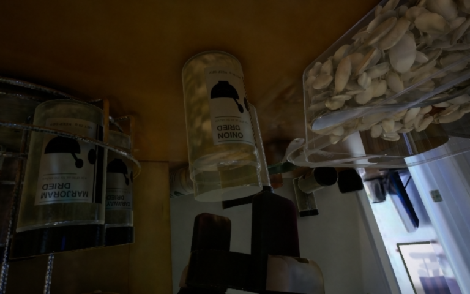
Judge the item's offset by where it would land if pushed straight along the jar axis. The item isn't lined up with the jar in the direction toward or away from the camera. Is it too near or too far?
Too near

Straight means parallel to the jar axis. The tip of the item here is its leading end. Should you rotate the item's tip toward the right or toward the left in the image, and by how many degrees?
Toward the left, 16°

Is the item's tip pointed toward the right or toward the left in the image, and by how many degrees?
Toward the right, 16°

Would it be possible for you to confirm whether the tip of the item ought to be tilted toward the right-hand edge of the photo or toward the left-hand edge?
It ought to be tilted toward the left-hand edge.

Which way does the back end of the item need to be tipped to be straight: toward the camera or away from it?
The back end needs to be tipped away from the camera.

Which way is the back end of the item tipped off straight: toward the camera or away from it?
The back end is tipped toward the camera.
